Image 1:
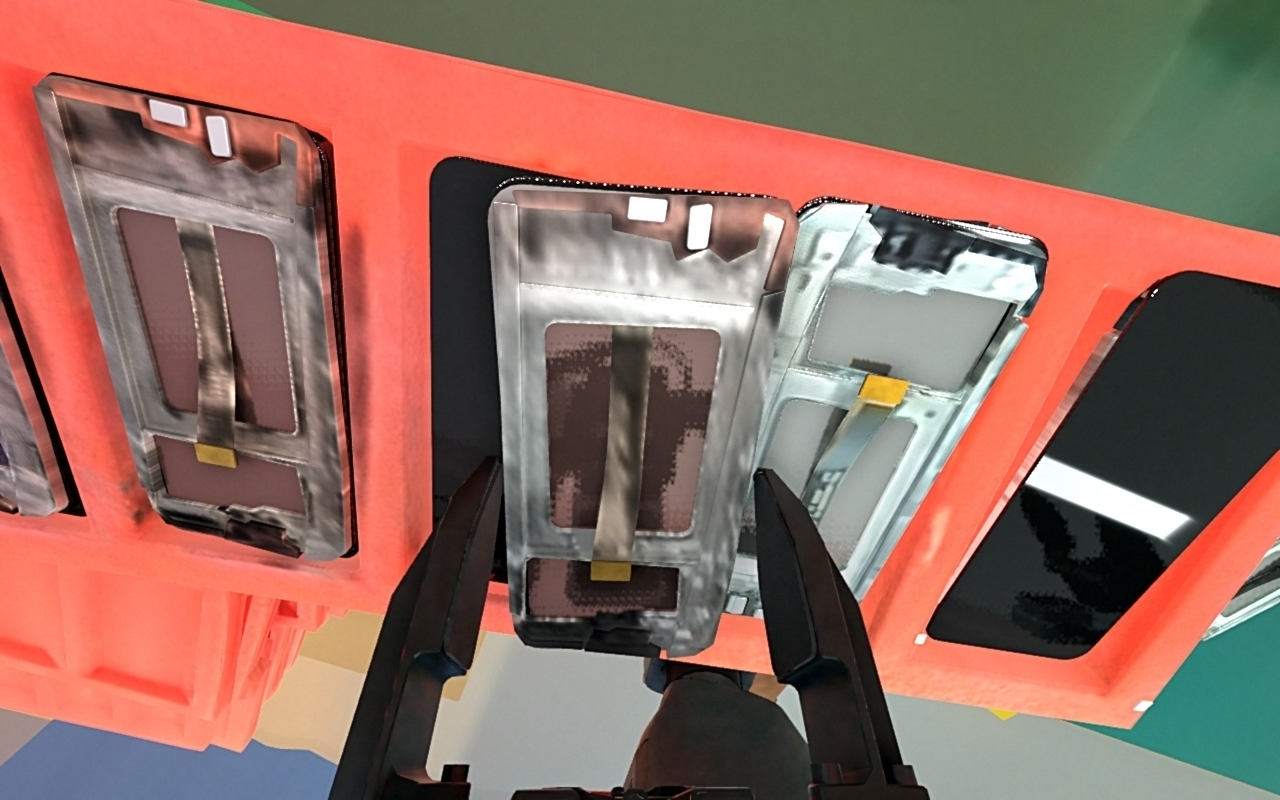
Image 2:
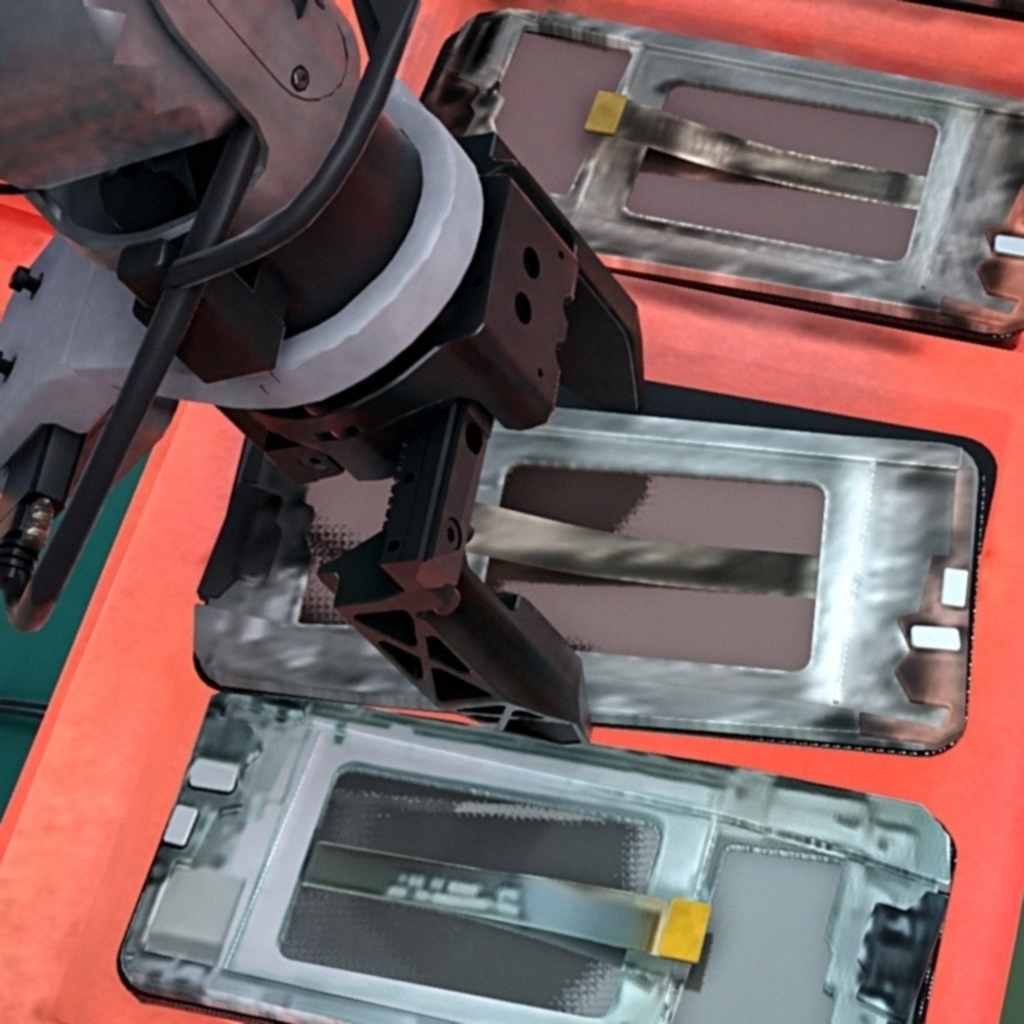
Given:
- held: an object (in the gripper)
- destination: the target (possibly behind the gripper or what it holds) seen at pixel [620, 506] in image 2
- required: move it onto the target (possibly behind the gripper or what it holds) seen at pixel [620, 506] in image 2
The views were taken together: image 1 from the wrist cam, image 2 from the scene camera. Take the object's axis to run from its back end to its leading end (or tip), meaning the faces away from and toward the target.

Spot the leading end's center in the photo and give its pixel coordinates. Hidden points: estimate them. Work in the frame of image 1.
(627,471)

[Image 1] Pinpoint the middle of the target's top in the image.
(535,423)

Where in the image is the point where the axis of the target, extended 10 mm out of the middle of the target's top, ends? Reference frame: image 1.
(528,437)

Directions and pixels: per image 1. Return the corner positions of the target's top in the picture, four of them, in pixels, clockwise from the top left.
(426,147), (690,200), (606,601), (431,572)

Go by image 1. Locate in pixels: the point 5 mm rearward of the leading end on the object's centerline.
(627,481)

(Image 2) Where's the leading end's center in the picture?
(590,569)

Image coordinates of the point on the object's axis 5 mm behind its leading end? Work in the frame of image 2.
(589,557)

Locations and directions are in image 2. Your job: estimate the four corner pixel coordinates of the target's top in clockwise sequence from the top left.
(330,321), (1006,441), (947,715), (228,573)

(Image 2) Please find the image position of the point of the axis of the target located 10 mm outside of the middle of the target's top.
(618,479)

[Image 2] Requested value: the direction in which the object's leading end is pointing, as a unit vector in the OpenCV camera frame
[0.09, 0.53, 0.84]

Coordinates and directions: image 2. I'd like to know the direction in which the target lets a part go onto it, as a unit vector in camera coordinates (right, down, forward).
[0.06, 0.59, 0.80]

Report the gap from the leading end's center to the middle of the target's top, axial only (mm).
23 mm

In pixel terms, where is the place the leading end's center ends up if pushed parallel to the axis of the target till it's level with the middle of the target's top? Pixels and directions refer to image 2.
(594,632)

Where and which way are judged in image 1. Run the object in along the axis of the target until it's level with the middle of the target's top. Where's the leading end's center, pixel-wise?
(632,433)

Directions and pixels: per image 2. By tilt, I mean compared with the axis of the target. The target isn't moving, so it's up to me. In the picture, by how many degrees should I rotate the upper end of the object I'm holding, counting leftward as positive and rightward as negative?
-2°

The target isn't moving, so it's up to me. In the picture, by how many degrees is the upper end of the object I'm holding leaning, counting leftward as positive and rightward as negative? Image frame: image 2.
2°

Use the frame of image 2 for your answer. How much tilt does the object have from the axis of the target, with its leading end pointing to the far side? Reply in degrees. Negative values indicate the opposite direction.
4

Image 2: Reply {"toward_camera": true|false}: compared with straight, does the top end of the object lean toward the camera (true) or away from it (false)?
{"toward_camera": true}

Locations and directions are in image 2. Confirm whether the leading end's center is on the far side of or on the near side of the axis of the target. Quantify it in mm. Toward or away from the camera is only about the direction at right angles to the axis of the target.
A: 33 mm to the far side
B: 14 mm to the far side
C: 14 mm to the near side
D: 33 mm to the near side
D

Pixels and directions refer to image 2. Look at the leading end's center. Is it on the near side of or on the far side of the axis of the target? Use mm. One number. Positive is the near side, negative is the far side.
33

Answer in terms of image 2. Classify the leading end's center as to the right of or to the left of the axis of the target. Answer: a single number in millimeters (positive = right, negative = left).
-7

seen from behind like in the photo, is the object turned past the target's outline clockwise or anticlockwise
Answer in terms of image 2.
anticlockwise

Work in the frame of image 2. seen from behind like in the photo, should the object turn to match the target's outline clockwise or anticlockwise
clockwise
